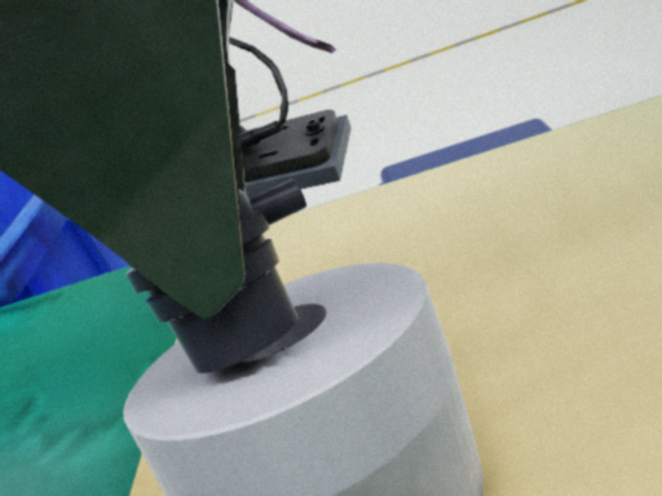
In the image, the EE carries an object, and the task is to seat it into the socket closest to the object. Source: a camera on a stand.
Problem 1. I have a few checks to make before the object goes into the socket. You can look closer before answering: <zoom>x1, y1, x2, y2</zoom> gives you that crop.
<zoom>60, 210, 340, 490</zoom>
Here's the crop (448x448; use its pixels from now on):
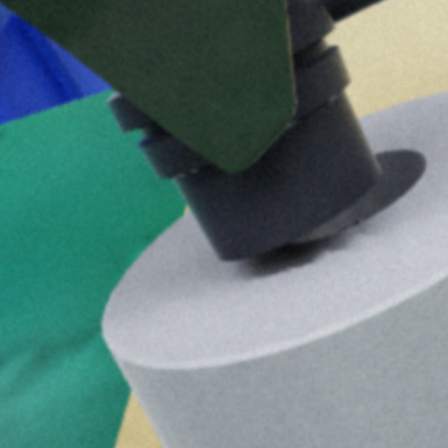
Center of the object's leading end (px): [300, 210]
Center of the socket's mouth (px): [344, 193]
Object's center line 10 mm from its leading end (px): [271, 154]
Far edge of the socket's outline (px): [330, 169]
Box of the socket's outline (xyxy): [261, 149, 426, 244]
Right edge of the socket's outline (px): [423, 155]
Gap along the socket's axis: 4 mm
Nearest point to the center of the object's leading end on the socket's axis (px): [336, 175]
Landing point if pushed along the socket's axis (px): [309, 229]
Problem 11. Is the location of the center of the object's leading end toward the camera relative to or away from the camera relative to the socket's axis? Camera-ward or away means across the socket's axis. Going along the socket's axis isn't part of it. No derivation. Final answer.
Toward
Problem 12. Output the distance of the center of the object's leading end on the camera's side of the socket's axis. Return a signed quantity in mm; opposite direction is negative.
+8
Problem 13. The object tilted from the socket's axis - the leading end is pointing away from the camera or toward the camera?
Toward
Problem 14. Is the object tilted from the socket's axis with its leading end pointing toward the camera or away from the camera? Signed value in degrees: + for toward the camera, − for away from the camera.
+6
